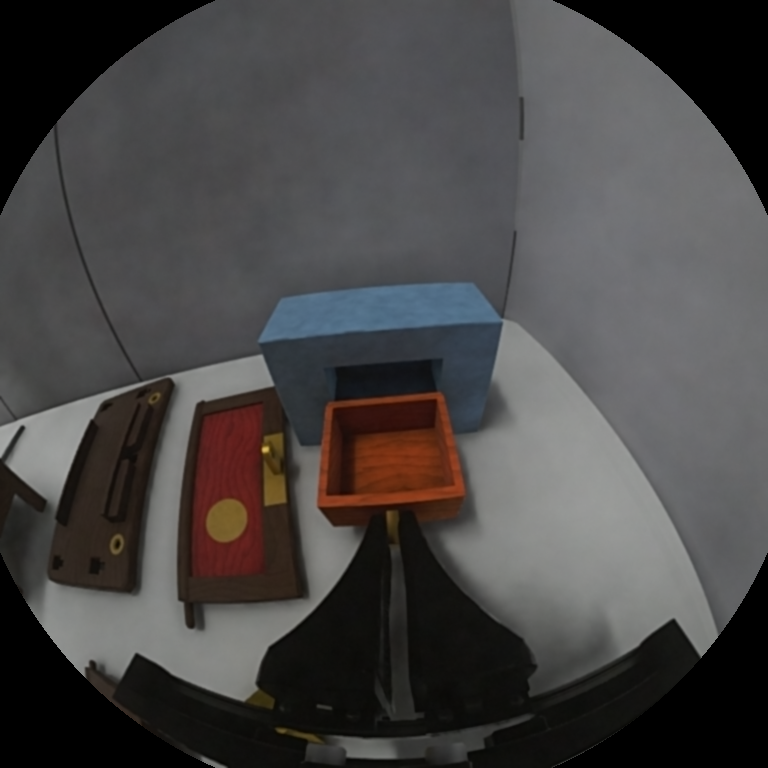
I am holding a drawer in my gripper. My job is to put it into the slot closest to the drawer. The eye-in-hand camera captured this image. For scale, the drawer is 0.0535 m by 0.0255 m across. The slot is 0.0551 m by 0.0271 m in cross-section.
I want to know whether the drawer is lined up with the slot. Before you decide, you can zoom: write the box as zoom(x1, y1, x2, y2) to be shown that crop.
zoom(230, 260, 560, 590)
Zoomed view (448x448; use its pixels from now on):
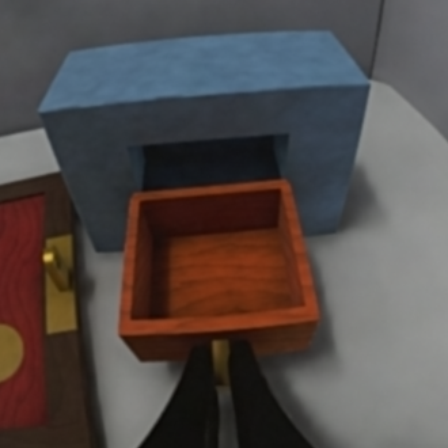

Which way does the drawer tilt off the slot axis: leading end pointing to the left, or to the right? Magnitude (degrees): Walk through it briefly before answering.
Leading end at (212, 208)
50 mm back along its center line: (221, 342)
If it were straight, that would be at (222, 338)
The difference has a component of 1.7 px to the left
At about 3.54 px/mm, that's 1.7 / 3.54 = 0.5 mm
Its rear end leans asin(0.5 / 50) = 1° that way, so its leading end points to the right
Answer: Right, 1 degree

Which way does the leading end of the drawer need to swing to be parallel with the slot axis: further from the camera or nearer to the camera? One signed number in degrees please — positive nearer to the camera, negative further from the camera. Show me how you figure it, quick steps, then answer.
If it were straight, the drawer would be seen about 48° from end-on
It's seen about 51° from end-on
Its rear end leans 51 - 48 = 3° further from the camera, so its leading end points nearer to the camera
Answer: -3

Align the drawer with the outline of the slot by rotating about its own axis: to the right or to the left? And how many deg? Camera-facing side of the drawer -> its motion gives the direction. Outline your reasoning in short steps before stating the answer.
Across its leading end, its midline runs from (140, 214) to (285, 201)
Matched to the slot, that would run from (139, 213) to (284, 202)
So it's rolled about 1° to the left
Answer: Right, 1 degree

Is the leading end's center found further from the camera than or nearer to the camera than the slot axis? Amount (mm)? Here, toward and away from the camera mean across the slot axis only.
Further, 10.9 mm
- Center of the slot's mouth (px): (210, 169)
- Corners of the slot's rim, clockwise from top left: (126, 146), (289, 133), (284, 189), (140, 201)
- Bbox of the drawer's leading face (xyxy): [132, 178, 287, 233]
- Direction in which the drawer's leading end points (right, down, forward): [-0.05, -0.71, 0.70]
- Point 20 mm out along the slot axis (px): (213, 211)
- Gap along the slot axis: 8.6 mm
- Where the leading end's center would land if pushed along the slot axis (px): (210, 191)
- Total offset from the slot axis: 10.9 mm
